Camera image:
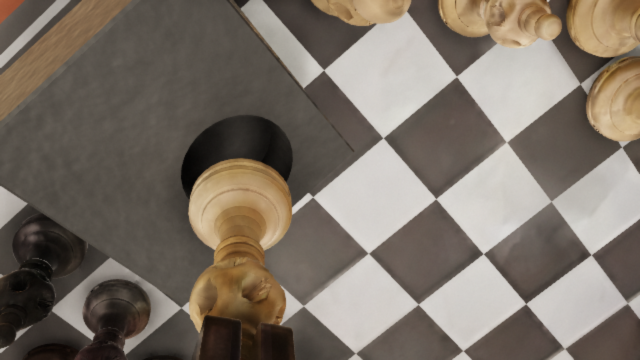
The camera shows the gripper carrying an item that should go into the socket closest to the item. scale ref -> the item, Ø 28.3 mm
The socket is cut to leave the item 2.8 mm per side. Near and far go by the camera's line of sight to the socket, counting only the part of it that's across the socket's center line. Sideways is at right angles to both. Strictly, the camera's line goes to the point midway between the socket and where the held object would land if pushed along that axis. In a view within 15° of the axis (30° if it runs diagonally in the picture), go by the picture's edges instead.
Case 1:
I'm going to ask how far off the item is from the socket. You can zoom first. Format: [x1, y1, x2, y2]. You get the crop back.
[90, 40, 410, 360]
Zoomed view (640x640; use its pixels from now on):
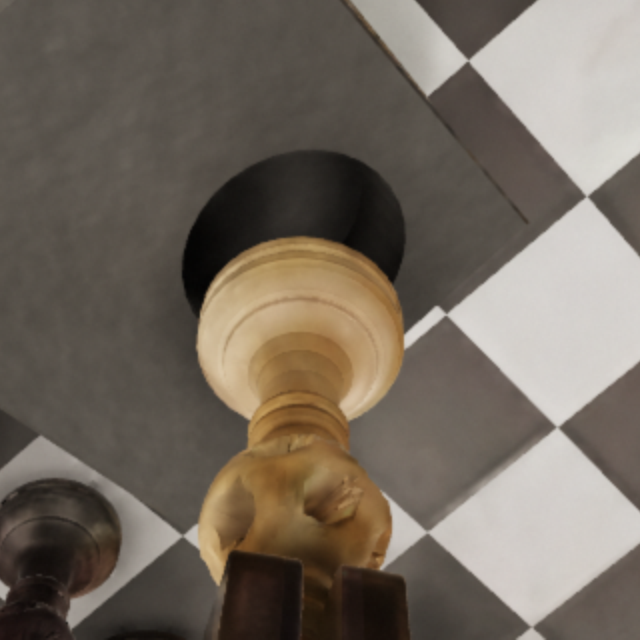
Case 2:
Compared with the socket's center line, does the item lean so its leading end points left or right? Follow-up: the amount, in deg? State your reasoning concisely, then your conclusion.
Leading end at (302, 321)
30 mm back along its center line: (297, 453)
If it were straight, that would be at (378, 445)
The difference has a component of 71.9 px left
At about 8.29 px/mm, that's 71.9 / 8.29 = 8.7 mm
Its tail end leans asin(8.7 / 30) = 17° that way, so its leading end points right
Answer: right, 17 deg
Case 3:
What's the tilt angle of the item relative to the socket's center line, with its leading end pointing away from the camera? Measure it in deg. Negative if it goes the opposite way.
9
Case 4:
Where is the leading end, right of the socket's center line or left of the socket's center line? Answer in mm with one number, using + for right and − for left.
-4.4
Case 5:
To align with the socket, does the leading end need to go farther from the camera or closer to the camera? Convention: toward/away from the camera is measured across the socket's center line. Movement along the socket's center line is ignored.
closer
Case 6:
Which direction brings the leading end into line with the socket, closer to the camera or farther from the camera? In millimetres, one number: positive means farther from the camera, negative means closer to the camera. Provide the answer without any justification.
-3.6
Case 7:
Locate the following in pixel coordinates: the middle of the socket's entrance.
(297, 256)
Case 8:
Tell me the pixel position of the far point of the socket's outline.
(346, 334)
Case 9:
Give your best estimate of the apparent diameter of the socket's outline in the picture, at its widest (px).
233 px
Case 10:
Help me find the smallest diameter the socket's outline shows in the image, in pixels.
192 px
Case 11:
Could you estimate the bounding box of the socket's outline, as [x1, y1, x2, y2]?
[181, 150, 405, 355]
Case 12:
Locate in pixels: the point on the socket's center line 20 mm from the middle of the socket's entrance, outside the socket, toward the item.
(344, 327)
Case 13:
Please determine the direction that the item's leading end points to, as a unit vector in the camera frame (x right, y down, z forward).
[-0.09, -0.50, 0.86]
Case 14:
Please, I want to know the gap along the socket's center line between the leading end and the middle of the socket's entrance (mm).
9.1 mm
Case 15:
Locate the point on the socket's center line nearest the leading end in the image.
(317, 287)
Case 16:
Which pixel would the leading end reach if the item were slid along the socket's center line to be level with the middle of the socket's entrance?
(283, 290)
